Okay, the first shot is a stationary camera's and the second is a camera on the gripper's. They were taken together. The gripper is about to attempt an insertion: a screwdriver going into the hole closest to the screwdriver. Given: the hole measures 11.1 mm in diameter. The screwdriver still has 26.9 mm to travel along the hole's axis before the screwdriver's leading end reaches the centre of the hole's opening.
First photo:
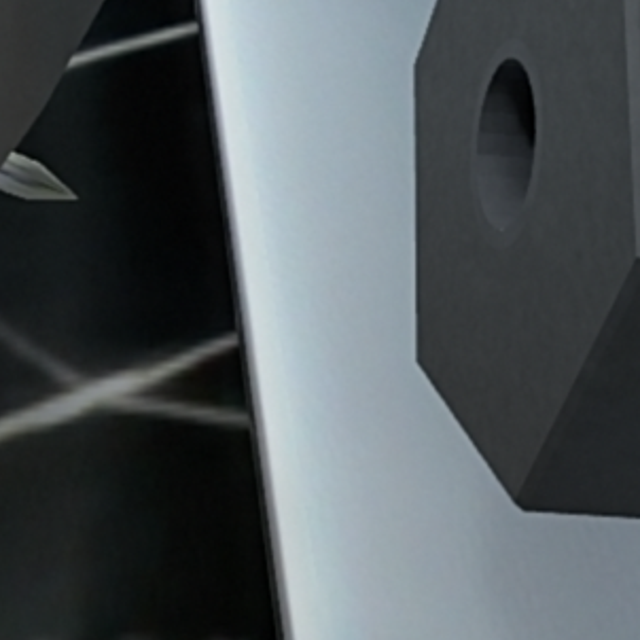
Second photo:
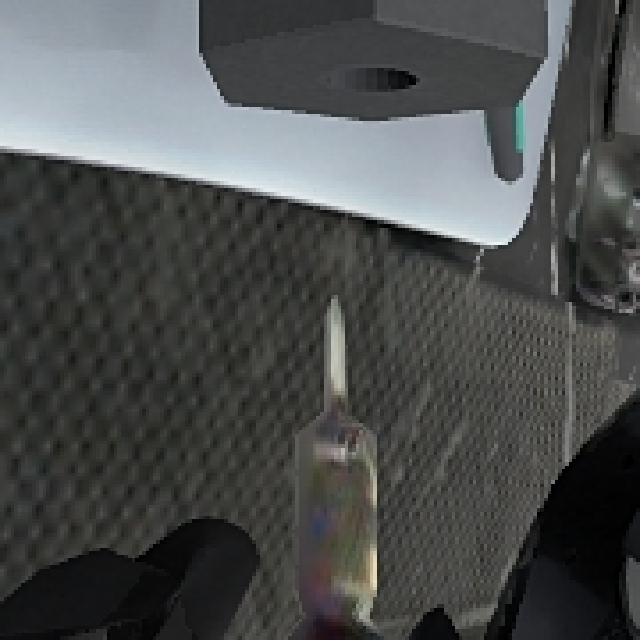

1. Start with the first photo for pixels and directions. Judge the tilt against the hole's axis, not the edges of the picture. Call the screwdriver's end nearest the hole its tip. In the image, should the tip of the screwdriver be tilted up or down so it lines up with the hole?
up
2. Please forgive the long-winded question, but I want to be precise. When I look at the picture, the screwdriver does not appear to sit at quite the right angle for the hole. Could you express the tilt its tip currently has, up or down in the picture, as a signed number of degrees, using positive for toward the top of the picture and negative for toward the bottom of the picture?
-16°
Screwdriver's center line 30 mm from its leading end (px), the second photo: (335,527)
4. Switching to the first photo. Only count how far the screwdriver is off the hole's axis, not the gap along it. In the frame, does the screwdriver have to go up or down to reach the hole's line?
It has to go up in the frame.
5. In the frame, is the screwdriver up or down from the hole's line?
It's down from the line in the frame.
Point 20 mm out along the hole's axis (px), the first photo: (200,116)
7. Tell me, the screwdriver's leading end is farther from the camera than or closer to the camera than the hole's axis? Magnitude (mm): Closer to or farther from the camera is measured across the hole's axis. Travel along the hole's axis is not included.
Farther, 3.5 mm
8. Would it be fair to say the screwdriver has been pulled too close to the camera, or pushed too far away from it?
pushed
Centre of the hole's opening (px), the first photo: (504,143)
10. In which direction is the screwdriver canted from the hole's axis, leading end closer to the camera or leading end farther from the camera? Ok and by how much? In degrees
Closer, 3°
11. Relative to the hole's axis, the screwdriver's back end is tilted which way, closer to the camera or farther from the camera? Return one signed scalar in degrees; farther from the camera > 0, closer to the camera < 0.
3
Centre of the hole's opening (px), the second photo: (373,80)
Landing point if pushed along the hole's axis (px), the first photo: (480,231)
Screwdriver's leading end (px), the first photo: (78,198)
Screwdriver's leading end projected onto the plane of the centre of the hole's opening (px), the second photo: (334,90)
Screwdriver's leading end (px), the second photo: (334,293)
